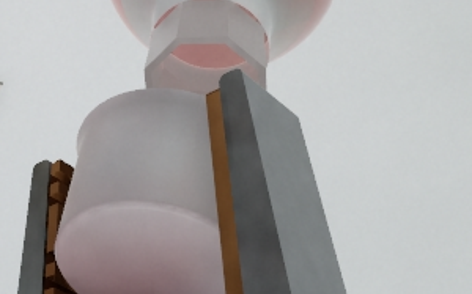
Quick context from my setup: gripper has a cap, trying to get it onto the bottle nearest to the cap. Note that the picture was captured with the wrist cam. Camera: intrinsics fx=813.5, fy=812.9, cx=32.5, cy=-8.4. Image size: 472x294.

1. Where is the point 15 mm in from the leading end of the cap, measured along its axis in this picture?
(159, 232)
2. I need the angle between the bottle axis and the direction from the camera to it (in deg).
28
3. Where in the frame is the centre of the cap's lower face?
(169, 160)
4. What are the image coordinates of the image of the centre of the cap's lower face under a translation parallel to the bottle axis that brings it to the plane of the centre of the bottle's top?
(180, 88)
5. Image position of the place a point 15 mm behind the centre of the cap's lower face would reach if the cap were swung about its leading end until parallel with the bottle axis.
(161, 215)
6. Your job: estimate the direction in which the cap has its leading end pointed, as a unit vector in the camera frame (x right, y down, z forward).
[0.24, -0.57, 0.79]
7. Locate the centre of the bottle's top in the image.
(204, 90)
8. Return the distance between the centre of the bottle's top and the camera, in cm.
16.1 cm
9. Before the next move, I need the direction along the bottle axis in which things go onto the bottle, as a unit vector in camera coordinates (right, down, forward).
[0.24, -0.37, 0.90]
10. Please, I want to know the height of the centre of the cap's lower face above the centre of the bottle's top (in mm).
25
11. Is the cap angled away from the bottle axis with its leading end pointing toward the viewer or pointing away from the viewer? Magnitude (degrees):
13° toward
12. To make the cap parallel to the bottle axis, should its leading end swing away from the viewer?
yes
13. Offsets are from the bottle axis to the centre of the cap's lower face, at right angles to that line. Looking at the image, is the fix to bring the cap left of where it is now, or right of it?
The fix is to bring it right.
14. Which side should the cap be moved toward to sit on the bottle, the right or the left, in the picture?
right
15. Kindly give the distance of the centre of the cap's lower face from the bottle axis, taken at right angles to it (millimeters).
5
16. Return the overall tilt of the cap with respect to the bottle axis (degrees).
13
